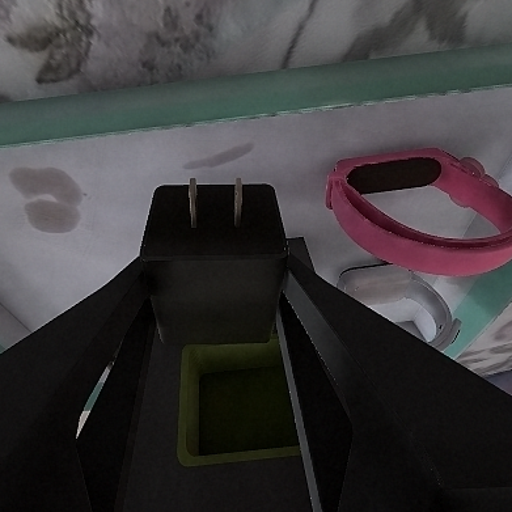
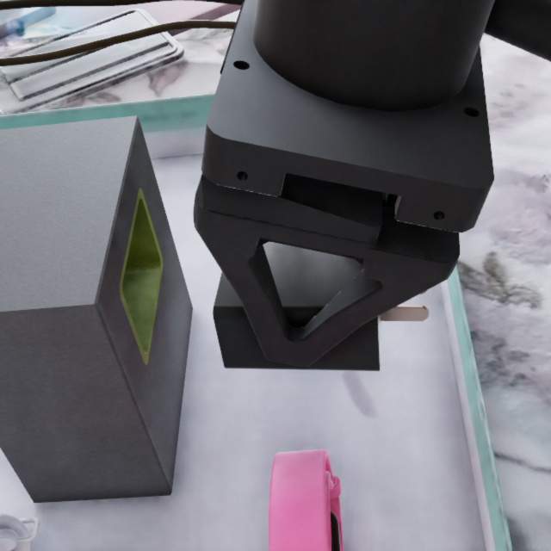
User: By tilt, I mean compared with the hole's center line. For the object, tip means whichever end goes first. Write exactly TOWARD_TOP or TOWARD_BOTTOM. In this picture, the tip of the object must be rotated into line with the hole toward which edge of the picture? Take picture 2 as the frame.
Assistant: TOWARD_BOTTOM
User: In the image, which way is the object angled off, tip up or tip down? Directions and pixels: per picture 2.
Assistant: Tip up
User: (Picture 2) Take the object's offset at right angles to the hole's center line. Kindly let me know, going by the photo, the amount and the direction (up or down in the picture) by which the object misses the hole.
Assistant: Down, 10.4 mm
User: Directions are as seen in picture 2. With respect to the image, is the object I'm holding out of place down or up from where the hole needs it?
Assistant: down
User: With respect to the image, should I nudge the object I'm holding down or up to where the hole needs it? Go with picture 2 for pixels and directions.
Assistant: up
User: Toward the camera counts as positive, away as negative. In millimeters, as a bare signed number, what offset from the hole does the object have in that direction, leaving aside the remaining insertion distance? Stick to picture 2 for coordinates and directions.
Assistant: -20.1
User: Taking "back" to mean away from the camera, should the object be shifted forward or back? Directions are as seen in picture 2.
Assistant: forward
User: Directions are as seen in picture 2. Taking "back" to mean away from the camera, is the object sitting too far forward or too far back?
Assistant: too far back
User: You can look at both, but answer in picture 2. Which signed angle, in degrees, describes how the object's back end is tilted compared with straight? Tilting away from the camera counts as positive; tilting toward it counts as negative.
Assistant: -3°
